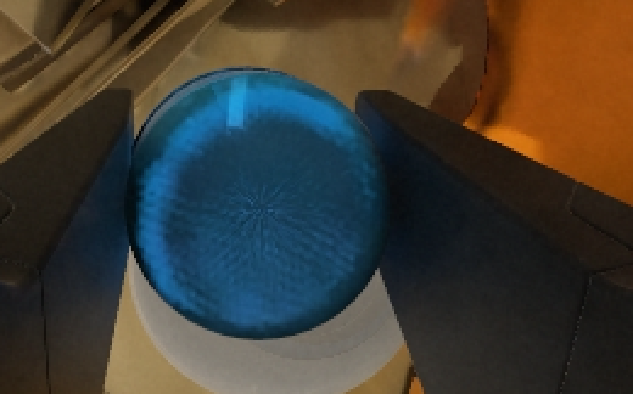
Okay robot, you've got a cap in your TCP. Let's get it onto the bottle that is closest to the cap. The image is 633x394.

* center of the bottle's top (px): [311, 253]
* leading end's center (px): [244, 185]
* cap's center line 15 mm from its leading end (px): [260, 207]
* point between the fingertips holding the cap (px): [230, 126]
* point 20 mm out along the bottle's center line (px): [340, 259]
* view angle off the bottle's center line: 10°
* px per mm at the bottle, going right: 6.7
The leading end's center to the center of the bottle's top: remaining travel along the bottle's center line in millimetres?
Can't tell exactly when looking along the axis: probably 5 to 19 mm. A side view would settle it.
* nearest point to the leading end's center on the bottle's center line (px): [332, 257]
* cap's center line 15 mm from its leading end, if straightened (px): [257, 179]
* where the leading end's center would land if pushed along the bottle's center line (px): [235, 190]
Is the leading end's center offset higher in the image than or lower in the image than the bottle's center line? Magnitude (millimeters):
higher, 9.3 mm
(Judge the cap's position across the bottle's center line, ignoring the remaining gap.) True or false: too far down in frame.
False
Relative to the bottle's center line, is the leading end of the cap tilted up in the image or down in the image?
up
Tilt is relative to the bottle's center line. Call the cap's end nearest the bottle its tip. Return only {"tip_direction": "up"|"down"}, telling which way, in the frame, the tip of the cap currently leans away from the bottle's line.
{"tip_direction": "up"}
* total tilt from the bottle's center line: 12°
